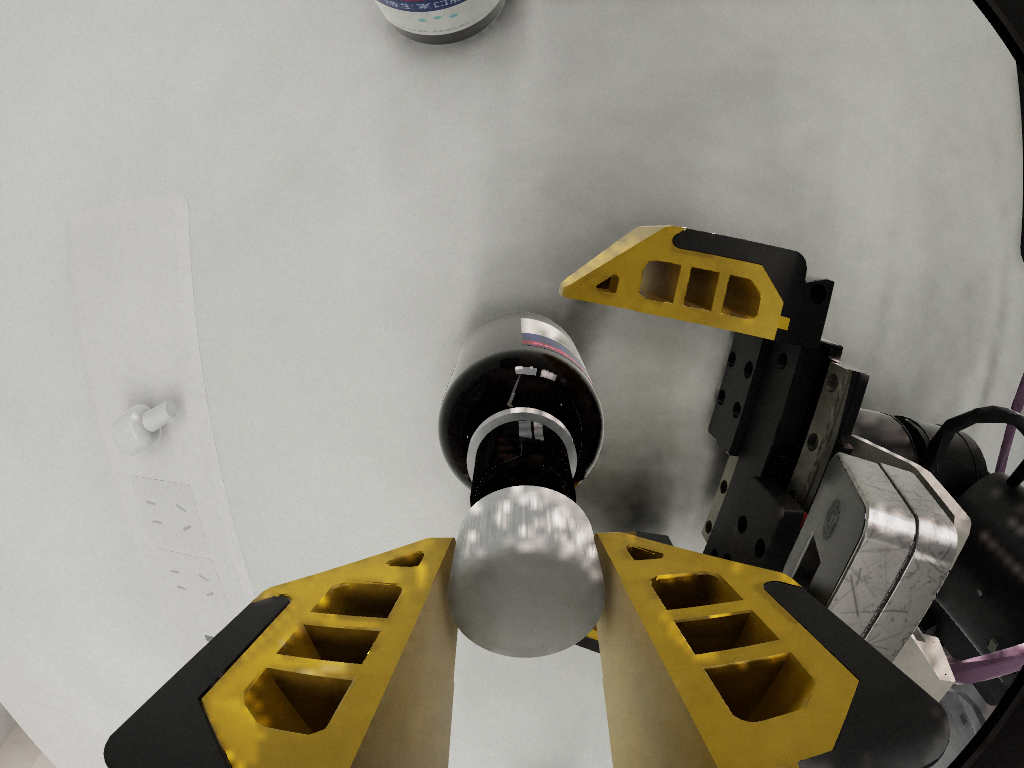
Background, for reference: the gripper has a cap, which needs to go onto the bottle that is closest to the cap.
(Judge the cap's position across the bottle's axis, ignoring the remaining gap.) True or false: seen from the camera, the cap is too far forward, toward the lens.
False
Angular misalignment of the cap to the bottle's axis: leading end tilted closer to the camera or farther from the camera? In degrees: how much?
Farther, 3°
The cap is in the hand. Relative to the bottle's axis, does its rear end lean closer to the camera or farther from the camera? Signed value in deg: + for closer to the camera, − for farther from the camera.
3
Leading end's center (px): (525, 544)
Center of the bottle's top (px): (523, 501)
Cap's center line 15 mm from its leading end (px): (526, 591)
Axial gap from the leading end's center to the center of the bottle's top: 12.1 mm
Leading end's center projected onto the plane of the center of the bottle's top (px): (524, 512)
